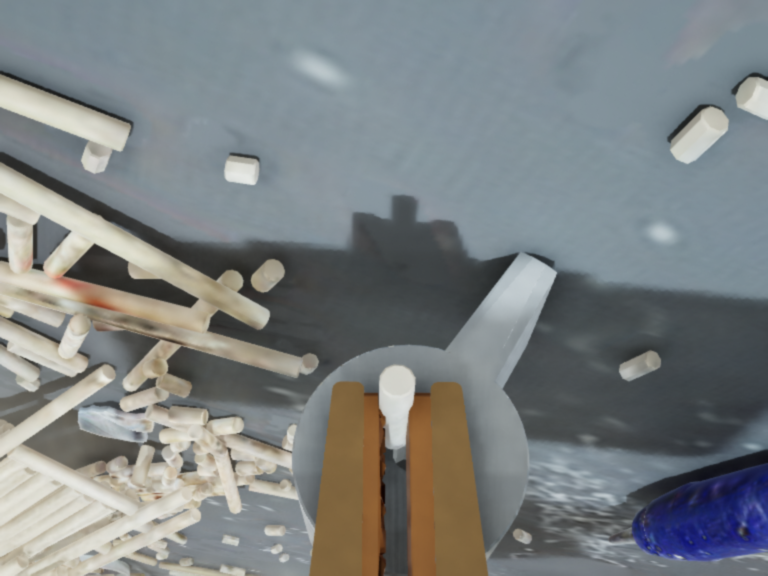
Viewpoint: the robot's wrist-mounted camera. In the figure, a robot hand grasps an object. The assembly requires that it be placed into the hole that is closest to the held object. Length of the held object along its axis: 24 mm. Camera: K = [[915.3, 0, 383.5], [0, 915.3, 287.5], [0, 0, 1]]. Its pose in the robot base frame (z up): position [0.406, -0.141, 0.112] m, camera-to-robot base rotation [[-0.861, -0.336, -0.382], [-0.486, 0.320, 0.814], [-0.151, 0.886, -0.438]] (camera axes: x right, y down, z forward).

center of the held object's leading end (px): (393, 435)
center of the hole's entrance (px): (411, 453)
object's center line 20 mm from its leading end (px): (396, 389)
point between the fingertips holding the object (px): (396, 408)
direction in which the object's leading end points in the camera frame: [-0.01, 0.44, 0.90]
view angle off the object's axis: 17°
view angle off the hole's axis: 16°
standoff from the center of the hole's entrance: 11 mm
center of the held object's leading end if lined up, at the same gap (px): (414, 433)
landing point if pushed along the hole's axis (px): (391, 455)
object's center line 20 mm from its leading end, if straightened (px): (398, 390)
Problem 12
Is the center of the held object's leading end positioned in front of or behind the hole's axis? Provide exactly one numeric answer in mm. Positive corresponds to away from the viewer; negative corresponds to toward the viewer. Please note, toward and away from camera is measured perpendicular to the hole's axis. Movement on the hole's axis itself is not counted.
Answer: -1
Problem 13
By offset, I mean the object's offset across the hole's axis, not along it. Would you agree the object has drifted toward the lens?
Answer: Yes
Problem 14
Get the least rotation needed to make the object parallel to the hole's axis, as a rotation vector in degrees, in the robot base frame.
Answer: [0, 0, -1]
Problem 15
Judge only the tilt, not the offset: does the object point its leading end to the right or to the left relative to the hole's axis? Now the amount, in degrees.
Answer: right, 1°
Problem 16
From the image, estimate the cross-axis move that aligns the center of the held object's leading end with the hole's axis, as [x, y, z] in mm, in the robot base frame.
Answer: [-2.7, -1.4, -0.8]
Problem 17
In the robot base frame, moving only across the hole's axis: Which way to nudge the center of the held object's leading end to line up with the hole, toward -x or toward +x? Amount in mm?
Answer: -x, 3 mm
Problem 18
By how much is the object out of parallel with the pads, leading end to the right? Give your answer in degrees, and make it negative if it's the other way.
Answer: 0
